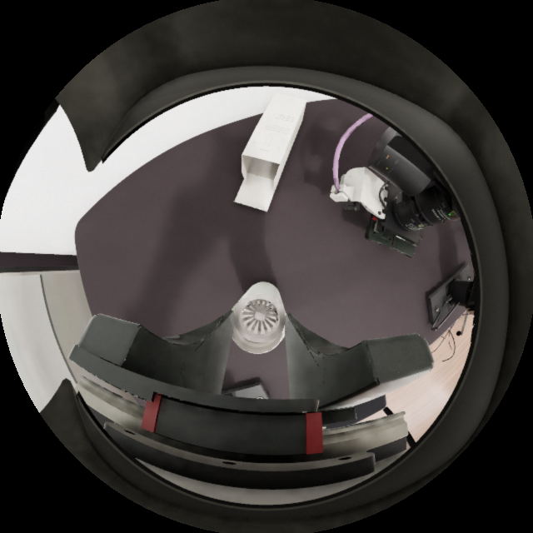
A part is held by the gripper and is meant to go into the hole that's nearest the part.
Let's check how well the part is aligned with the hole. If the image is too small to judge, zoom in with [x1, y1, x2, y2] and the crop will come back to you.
[150, 190, 300, 340]
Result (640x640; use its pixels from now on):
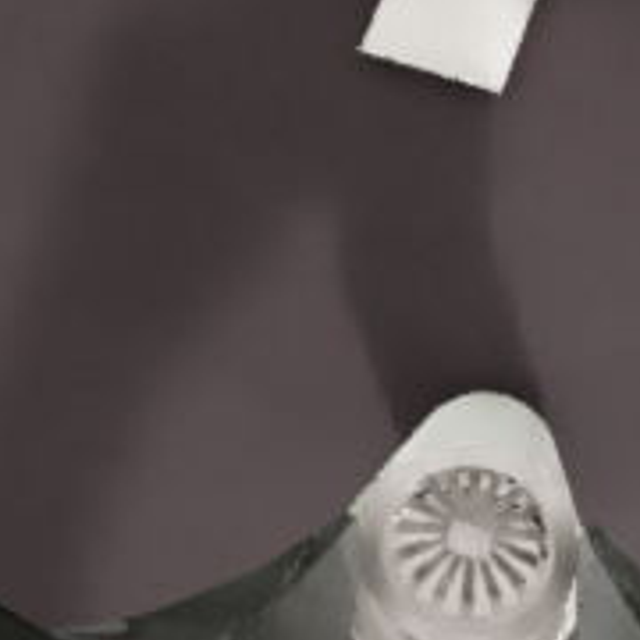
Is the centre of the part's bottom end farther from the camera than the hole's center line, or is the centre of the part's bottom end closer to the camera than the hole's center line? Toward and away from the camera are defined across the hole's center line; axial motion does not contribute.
Closer
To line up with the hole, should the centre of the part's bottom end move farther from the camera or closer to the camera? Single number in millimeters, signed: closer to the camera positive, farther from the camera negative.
-16.2
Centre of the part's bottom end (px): (471, 529)
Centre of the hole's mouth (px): (455, 598)
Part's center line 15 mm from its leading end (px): (468, 548)
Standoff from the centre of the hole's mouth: 0.5 mm
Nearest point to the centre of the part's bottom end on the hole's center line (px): (454, 599)
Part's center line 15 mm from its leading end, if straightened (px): (467, 549)
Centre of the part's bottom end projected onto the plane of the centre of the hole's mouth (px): (471, 529)
